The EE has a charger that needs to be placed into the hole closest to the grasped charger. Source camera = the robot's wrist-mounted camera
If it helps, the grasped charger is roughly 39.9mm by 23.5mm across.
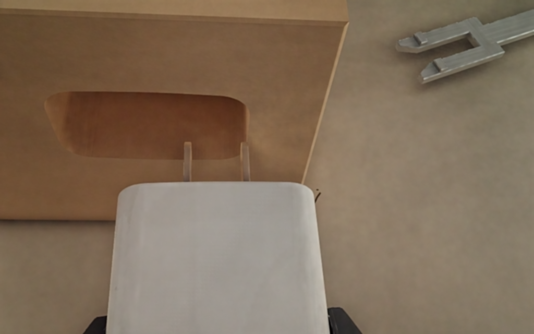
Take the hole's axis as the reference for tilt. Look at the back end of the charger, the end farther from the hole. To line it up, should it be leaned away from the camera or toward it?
Away
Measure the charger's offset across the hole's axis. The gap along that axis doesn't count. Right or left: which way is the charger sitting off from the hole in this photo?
right
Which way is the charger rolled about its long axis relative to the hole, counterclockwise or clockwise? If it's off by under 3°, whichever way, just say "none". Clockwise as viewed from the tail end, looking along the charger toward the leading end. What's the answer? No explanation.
none
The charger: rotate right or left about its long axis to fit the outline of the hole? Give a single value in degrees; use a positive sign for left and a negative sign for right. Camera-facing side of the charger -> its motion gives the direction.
0
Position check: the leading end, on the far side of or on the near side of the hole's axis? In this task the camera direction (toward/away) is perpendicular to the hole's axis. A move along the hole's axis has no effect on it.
far side
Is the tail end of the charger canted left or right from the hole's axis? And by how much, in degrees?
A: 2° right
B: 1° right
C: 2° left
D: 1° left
A
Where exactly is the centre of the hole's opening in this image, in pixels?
[151, 128]
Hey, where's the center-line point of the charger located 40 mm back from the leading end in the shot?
[218, 319]
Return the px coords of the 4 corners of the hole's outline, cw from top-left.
[35, 89], [251, 95], [245, 161], [65, 157]
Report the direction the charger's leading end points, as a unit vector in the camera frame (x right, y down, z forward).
[-0.06, -0.85, 0.52]
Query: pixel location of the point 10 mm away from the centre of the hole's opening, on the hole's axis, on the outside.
[148, 168]
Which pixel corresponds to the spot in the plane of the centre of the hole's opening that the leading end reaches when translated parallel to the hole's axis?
[216, 140]
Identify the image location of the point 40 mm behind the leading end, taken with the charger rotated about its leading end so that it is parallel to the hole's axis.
[212, 321]
